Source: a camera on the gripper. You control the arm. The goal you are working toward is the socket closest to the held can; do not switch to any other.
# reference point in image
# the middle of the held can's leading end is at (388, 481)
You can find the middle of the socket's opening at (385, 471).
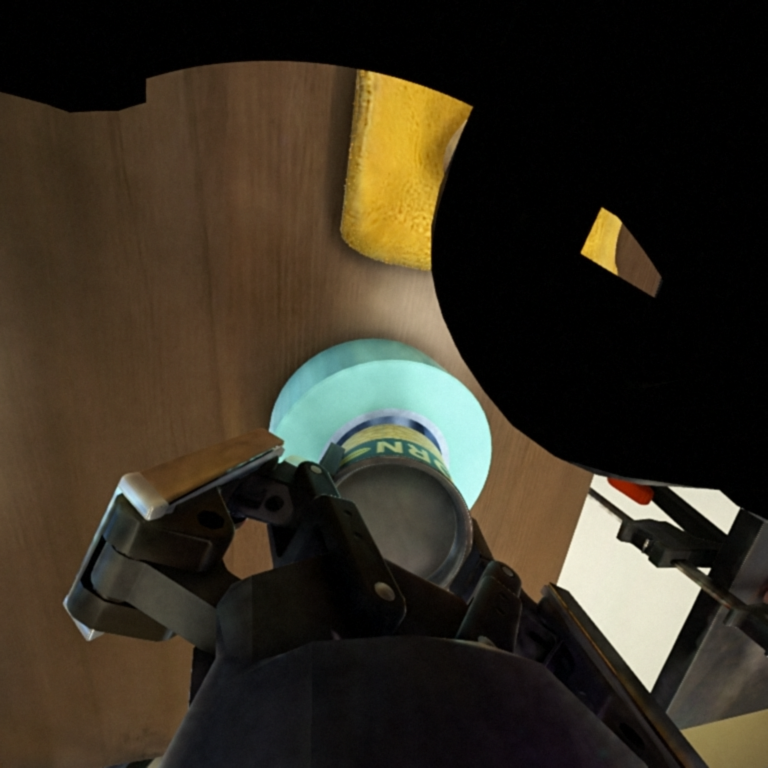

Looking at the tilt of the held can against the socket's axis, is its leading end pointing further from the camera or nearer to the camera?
Further
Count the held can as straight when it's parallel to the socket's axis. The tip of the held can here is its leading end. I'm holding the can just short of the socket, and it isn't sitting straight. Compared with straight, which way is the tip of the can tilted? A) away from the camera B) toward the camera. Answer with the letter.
A
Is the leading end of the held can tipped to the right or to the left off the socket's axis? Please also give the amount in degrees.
8° right
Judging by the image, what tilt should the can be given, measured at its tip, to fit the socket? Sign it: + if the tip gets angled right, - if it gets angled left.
-8°
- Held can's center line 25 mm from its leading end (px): (388, 502)
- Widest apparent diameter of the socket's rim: 121 px
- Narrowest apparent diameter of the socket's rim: 101 px
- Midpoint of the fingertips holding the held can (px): (393, 493)
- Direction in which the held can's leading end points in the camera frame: [0.01, -0.14, 0.99]
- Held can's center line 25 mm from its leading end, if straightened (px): (400, 511)
